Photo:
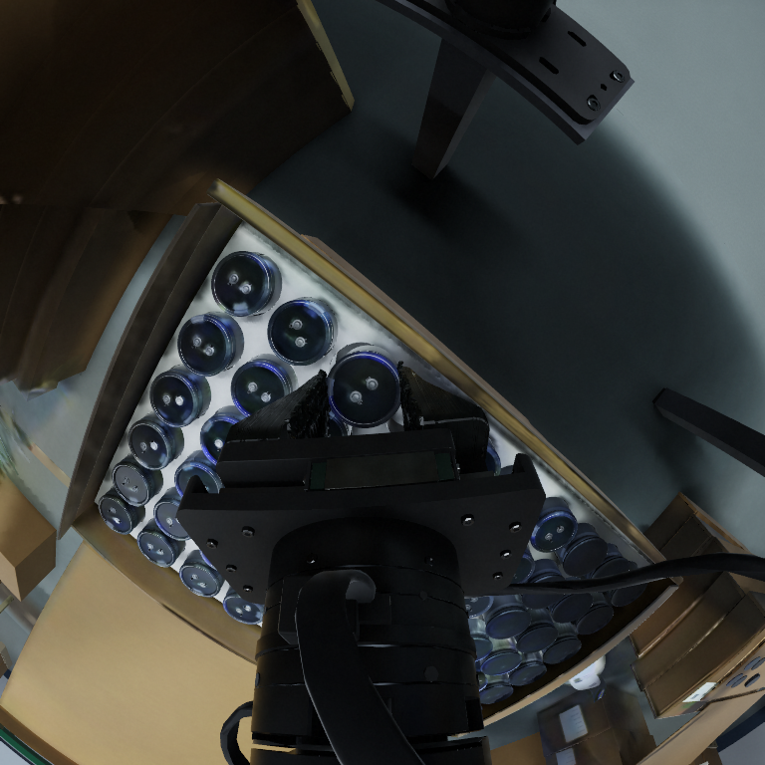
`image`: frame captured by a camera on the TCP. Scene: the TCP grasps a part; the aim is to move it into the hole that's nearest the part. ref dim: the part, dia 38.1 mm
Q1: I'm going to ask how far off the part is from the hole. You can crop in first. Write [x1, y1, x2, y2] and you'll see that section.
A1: [310, 300, 440, 430]
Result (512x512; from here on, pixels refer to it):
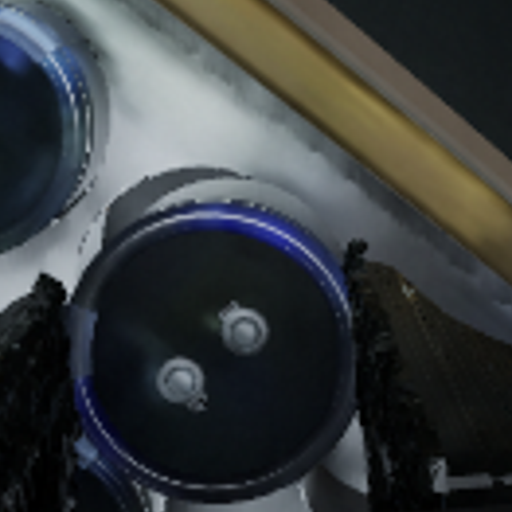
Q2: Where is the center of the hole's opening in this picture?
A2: (198, 290)
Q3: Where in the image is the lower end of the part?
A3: (229, 300)
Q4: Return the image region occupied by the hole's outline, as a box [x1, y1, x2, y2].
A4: [75, 168, 321, 408]
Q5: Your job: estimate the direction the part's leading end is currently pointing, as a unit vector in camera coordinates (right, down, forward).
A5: [0.01, -0.16, 0.99]
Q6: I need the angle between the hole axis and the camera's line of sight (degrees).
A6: 14
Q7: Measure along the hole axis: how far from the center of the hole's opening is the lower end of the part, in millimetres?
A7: Can't tell exactly from nearly end-on: about 0 to 19 mm. A look from the side would help.
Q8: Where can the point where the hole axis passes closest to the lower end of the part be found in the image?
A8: (197, 297)
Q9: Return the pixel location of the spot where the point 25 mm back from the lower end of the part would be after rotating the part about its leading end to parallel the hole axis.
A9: (222, 343)
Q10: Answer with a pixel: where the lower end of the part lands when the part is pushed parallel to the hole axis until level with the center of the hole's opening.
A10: (231, 293)
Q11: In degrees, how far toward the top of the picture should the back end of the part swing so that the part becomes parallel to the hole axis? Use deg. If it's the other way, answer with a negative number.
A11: -6
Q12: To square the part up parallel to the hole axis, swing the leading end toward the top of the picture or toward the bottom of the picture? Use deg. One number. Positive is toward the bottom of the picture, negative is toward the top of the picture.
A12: -6
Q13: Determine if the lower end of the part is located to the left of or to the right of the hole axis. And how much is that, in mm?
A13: 5.1 mm right
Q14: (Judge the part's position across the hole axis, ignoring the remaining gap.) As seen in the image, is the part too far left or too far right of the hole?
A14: Too far right
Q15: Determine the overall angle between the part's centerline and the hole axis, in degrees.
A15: 6
